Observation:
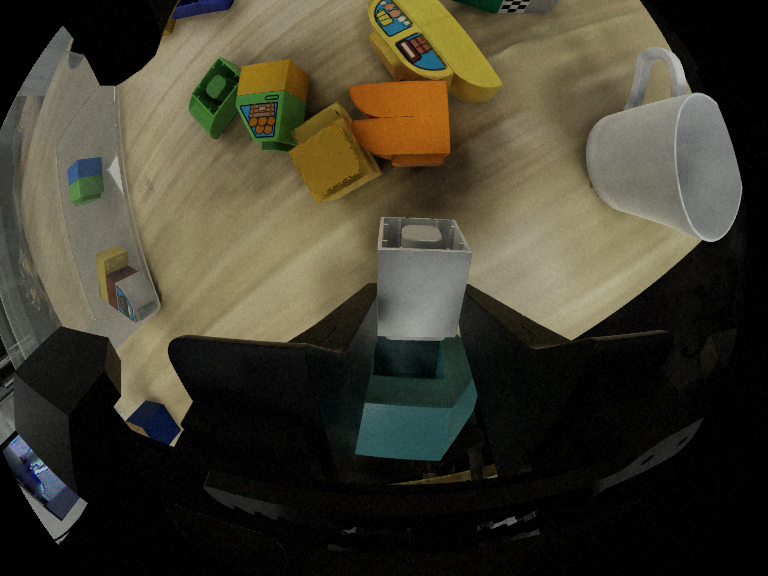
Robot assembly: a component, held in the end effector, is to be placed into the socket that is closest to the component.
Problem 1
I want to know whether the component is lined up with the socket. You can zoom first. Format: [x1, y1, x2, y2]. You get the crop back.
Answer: [290, 170, 510, 390]
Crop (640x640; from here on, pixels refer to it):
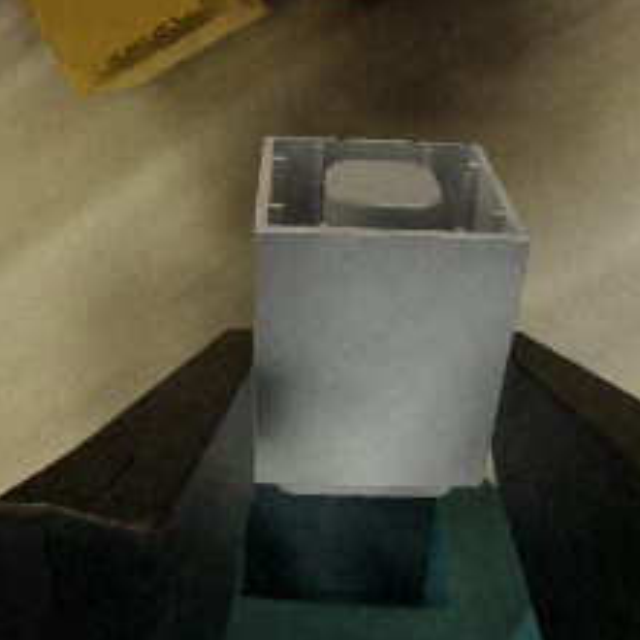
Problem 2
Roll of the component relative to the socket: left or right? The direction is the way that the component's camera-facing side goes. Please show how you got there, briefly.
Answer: Across its leading end, its midline runs from (276, 436) to (444, 439)
Matched to the socket, that would run from (276, 431) to (444, 444)
So it's rolled about 5° right
Answer: right
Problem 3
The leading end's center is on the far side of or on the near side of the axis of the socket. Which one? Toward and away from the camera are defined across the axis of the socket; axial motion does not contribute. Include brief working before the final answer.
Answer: Leading end at (361, 438), socket at (335, 534)
Gap along the axis ≈ 15.9 mm
Pushed straight in, it lands at (355, 523)
Its miss has a component of 12.9 px to the far side
Scale that way ≈ 3.41 px/mm
Offset = 12.9 / 3.41 = 3.8 mm
Answer: far side
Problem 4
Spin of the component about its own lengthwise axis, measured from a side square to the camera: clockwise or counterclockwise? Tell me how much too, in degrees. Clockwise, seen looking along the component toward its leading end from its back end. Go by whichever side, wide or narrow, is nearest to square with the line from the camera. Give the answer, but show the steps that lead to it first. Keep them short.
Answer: Across its leading end, its midline runs from (276, 436) to (444, 439)
Square to the camera, that would run from (277, 430) to (445, 446)
So it's rolled about 7° counterclockwise
Answer: 7° counterclockwise
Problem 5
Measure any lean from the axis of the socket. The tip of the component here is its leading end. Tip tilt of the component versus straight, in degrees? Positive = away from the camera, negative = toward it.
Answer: +12°
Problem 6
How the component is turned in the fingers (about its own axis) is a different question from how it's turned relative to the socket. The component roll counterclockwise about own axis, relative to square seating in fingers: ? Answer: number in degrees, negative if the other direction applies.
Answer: -1
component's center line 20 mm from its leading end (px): (371, 330)
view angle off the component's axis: 50°
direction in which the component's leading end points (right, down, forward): [-0.01, 0.83, 0.56]
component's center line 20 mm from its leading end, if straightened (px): (367, 317)
